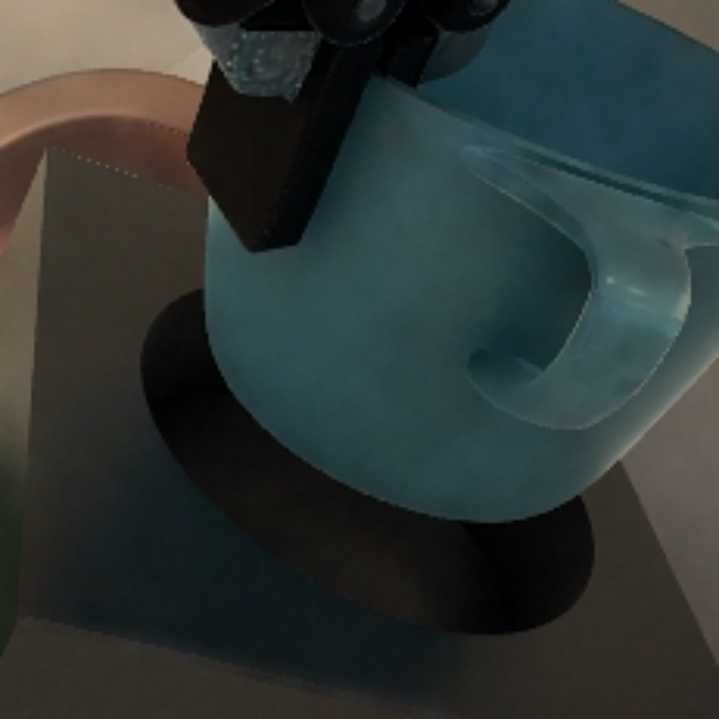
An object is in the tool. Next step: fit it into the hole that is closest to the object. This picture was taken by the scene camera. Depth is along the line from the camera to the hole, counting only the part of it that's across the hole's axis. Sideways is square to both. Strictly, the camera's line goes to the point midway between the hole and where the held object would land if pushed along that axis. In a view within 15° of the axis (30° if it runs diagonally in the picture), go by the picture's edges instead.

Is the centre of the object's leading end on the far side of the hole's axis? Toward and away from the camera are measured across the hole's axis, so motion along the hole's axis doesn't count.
yes

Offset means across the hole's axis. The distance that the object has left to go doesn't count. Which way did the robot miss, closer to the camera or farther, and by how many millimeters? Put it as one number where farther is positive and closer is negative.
+4.8 mm

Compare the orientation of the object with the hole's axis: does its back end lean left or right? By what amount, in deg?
left, 5°

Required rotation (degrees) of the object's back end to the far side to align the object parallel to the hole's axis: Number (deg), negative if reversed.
-1

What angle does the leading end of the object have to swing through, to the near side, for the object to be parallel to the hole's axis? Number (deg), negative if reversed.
-1
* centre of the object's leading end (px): [391, 394]
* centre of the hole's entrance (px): [370, 437]
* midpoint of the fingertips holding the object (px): [266, 201]
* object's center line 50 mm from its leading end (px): [509, 131]
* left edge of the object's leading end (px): [218, 309]
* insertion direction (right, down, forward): [-0.40, 0.82, 0.40]
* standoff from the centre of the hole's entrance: 6.2 mm
